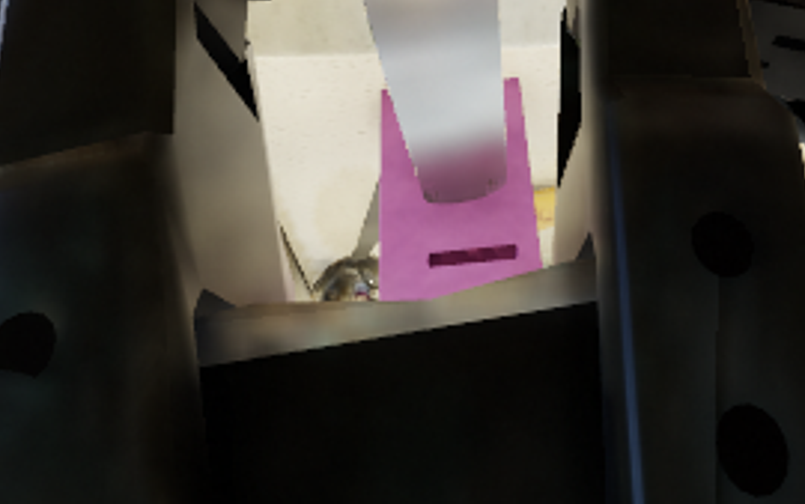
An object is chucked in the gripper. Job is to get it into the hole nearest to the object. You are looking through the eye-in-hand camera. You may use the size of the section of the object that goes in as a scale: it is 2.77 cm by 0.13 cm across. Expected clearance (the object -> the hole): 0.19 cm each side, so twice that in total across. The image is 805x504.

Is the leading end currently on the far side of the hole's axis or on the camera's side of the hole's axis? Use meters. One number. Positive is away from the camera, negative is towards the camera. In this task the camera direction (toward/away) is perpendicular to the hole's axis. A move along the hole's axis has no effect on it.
0.0130
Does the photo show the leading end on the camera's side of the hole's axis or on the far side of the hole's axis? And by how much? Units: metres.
Far side, 0.0130 m
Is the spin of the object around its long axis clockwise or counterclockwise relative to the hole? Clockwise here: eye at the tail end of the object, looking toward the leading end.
Counterclockwise
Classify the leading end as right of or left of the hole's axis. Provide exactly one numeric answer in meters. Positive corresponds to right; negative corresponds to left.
-0.0011
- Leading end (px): [466, 200]
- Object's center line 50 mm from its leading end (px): [459, 140]
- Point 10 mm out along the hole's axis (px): [472, 247]
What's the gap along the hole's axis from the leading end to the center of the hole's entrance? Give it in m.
Unclear when looking along the axis: roughly 0.0000 to 0.0240 m. A side view would settle it.
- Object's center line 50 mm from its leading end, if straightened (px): [462, 141]
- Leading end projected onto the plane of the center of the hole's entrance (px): [467, 218]
